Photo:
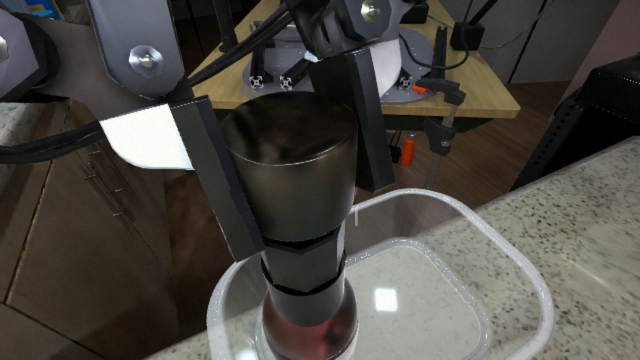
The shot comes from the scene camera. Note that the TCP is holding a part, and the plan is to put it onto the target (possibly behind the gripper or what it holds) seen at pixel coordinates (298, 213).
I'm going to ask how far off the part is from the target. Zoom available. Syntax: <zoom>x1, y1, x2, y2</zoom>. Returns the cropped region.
<zoom>160, 100, 420, 360</zoom>
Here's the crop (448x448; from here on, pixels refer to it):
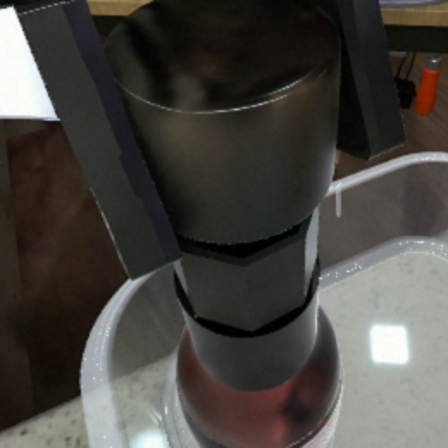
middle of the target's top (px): (238, 195)
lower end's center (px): (236, 163)
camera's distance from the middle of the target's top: 8.7 cm
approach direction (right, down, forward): [0.02, 0.73, 0.69]
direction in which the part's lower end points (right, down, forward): [0.04, 0.74, 0.67]
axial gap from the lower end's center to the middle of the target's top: 0.005 m
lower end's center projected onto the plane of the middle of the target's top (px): (238, 180)
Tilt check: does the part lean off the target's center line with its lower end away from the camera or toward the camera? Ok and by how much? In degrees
toward, 1°
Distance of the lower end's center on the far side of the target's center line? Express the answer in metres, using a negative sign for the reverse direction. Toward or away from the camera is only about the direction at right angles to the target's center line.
0.003
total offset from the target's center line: 0.003 m
